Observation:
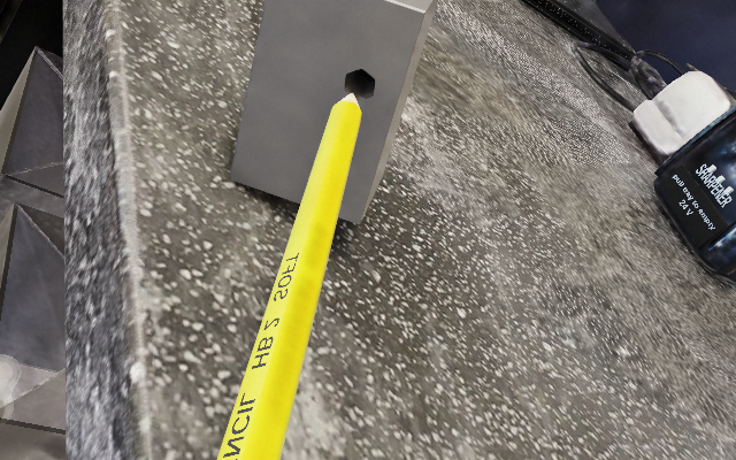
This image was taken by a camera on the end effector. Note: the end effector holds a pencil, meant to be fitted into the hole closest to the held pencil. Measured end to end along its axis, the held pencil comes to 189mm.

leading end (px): (352, 92)
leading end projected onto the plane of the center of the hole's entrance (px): (362, 79)

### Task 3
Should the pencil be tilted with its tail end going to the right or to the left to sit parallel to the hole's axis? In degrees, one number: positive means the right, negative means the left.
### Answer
-7

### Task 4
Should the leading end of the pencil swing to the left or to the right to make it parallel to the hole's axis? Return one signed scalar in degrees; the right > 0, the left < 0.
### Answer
7
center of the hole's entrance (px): (359, 85)
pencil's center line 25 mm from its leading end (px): (340, 134)

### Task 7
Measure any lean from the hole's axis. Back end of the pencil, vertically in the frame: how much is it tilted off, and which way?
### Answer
2°, down

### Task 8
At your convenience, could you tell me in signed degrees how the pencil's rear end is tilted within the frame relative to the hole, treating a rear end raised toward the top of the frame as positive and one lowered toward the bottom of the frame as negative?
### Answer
-2°

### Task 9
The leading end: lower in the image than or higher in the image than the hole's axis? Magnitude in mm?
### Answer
2 mm higher
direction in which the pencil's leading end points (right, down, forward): [0.08, -0.51, 0.86]
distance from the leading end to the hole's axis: 2 mm
